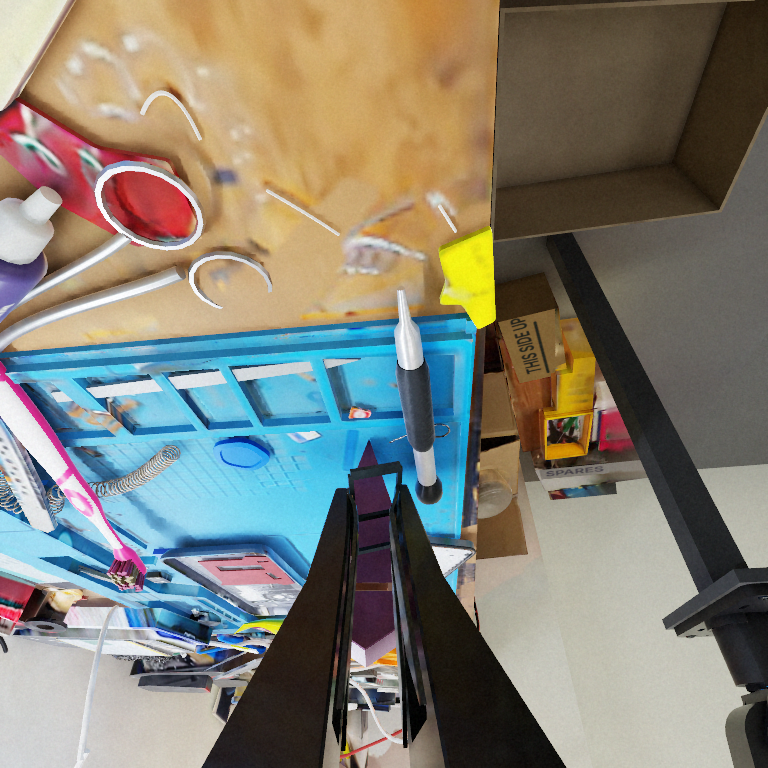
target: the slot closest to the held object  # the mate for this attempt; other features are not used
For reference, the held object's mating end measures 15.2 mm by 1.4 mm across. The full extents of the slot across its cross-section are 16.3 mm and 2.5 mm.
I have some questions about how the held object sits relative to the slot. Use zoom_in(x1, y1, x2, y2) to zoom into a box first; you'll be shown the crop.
zoom_in(260, 470, 440, 650)
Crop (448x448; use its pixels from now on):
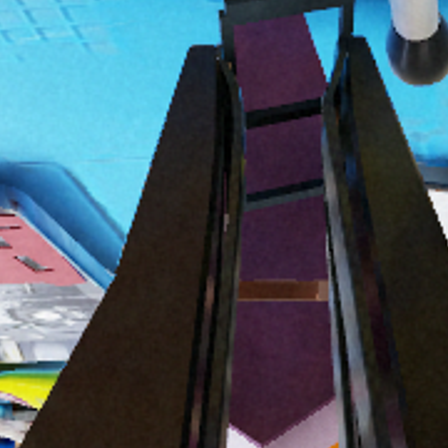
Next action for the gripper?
Tilt the held object's back end 22° to the near side, pivoting on its leading end. Turn it 15° clockwise, as seen from its back end. Shift the held object 3.6 mm left and 2.5 mm to the near side. Then push it straight in.
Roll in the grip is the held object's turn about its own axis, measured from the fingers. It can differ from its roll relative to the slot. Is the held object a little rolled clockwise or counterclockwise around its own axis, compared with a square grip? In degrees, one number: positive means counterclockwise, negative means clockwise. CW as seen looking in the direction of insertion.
14
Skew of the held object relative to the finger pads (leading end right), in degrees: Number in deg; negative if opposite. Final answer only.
1
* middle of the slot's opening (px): [263, 290]
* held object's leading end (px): [289, 197]
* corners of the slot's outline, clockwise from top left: [209, 281], [318, 281], [318, 299], [208, 299]
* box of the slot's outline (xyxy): [208, 281, 318, 299]
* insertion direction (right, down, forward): [-0.02, 0.64, 0.76]
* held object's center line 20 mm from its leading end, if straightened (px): [290, 134]
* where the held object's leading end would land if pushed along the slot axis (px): [287, 272]
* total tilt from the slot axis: 22°
